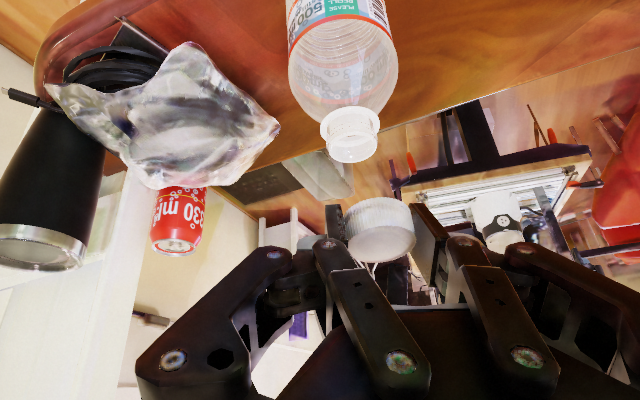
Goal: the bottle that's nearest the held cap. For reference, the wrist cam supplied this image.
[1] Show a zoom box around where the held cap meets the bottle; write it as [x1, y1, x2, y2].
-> [270, 90, 510, 330]
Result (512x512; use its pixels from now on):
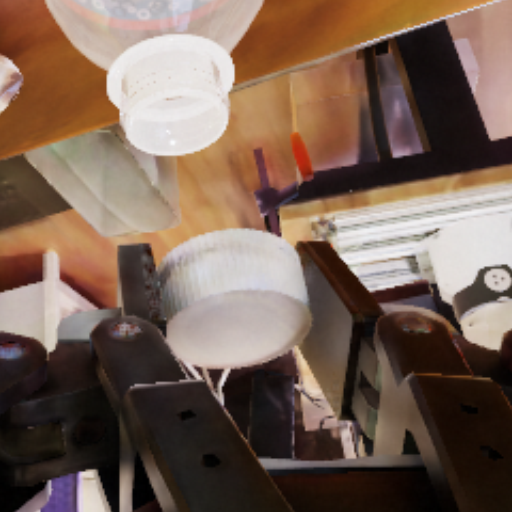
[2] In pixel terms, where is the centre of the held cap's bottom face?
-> (226, 273)
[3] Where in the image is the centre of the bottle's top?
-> (176, 126)
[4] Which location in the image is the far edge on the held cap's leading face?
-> (231, 312)
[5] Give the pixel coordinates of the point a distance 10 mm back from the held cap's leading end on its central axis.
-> (233, 313)
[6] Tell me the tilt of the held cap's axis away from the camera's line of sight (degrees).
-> 54 degrees
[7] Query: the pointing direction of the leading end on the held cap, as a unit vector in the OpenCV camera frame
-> [-0.05, -0.77, 0.64]
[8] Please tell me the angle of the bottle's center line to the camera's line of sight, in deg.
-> 54 degrees
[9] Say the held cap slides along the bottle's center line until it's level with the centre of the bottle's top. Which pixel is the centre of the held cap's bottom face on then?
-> (201, 108)
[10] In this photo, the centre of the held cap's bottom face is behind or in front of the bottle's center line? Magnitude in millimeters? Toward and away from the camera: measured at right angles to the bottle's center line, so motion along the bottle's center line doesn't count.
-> In front, 5.2 mm
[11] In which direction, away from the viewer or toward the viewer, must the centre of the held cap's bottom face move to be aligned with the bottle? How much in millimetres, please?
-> Away, 5.2 mm
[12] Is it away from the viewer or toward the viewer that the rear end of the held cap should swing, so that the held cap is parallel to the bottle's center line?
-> Away
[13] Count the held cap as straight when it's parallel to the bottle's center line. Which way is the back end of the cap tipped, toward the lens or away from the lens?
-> Toward the lens
